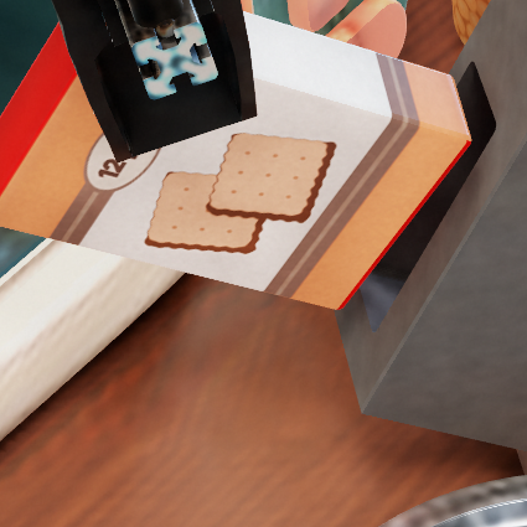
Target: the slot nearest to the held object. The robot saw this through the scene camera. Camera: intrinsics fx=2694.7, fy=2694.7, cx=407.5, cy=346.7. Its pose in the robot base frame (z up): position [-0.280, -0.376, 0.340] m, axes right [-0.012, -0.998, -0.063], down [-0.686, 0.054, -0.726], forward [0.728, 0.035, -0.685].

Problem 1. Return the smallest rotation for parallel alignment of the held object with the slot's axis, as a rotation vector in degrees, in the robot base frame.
[-3, 1, -3]

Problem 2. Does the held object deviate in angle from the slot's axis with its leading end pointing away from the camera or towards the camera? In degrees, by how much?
Away, 5 degrees

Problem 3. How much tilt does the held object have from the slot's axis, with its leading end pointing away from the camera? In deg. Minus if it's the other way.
5

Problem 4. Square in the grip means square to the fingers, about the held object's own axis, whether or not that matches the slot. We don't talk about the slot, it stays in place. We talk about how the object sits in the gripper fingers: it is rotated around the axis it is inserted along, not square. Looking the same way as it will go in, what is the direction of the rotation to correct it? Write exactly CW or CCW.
CCW

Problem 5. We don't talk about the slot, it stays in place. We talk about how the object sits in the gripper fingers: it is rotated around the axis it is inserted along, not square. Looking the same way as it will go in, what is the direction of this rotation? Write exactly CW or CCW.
CW

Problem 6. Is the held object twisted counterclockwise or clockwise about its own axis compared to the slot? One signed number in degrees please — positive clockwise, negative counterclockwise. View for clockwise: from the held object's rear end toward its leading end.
7

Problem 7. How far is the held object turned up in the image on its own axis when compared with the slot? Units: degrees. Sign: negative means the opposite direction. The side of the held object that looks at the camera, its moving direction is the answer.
-7
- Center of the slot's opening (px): (422, 198)
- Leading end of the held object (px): (398, 196)
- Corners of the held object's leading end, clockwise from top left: (456, 73), (476, 142), (342, 314), (326, 245)
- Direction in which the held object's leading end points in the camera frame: [0.84, 0.21, 0.50]

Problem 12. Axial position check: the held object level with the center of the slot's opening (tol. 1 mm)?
No
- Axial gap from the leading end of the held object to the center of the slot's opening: 4.8 mm
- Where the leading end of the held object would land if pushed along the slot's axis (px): (421, 202)
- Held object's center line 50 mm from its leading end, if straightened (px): (147, 128)
